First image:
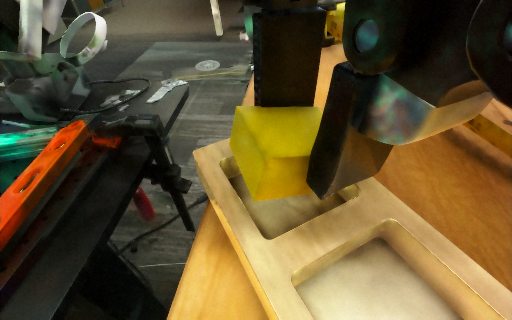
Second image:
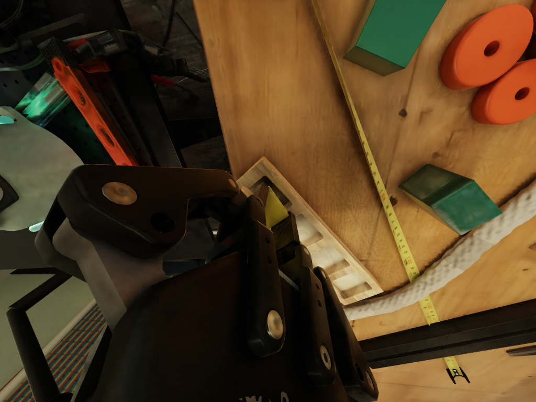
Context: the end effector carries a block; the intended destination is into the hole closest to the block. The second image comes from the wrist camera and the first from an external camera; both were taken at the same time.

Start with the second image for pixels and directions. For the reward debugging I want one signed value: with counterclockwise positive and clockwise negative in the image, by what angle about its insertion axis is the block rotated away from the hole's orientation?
-8°

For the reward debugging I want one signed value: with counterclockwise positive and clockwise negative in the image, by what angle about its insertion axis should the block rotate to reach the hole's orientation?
8°

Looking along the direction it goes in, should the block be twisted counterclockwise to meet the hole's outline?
Yes.

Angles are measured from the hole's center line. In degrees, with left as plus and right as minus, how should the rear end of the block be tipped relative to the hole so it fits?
+9°

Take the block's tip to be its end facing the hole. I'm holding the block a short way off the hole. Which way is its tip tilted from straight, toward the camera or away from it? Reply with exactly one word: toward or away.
away

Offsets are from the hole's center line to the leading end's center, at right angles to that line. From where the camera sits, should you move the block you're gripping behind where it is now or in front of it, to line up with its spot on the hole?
In front

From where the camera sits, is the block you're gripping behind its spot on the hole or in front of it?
Behind

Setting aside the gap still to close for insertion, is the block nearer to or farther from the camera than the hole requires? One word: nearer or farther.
farther
